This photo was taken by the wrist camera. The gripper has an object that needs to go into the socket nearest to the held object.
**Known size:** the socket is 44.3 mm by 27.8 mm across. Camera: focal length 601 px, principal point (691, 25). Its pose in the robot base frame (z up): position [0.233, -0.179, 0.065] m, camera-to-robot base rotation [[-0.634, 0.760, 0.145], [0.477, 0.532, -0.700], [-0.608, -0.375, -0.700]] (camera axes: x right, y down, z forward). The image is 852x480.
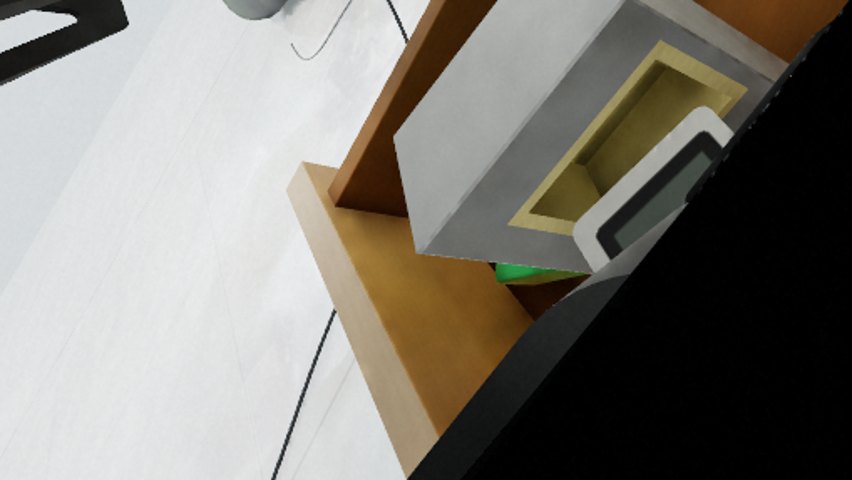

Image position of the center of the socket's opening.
(634, 152)

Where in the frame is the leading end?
(658, 179)

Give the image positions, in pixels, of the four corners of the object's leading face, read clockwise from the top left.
(569, 228), (701, 101), (735, 137), (620, 248)

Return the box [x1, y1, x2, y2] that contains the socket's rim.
[527, 59, 731, 230]

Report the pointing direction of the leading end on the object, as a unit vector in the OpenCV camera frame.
[-0.58, -0.55, 0.60]

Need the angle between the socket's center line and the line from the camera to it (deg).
52

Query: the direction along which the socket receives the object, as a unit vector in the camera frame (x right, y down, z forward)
[-0.48, -0.53, 0.70]

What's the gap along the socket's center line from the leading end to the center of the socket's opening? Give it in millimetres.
4.1 mm

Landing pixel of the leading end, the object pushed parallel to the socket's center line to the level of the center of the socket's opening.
(651, 167)

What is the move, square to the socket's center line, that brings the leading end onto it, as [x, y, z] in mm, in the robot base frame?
[-2.2, 0.0, 7.9]

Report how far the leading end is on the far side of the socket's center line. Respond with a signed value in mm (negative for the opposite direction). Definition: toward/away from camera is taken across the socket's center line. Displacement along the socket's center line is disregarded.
8.0

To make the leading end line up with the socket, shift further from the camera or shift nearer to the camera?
nearer

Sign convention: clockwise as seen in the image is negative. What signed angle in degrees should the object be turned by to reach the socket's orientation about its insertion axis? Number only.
14

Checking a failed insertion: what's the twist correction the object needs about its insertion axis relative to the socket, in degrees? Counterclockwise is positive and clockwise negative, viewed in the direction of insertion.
14°

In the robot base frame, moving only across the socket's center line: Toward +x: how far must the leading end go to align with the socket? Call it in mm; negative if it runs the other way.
-2.2

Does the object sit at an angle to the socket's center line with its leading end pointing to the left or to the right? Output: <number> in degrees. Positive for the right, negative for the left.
-5

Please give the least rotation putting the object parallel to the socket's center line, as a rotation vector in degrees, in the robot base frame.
[8, 0, -2]

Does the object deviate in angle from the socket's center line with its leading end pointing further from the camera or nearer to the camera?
nearer

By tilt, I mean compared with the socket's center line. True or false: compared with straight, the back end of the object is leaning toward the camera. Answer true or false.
false

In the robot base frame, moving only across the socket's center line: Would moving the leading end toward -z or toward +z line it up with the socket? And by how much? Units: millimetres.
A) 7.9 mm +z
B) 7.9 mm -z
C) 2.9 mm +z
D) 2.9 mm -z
A

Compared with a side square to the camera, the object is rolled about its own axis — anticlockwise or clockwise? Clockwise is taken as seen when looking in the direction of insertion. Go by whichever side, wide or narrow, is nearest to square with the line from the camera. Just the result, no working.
anticlockwise

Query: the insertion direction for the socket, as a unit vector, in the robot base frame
[0.00, -1.00, 0.00]

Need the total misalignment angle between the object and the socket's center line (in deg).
8
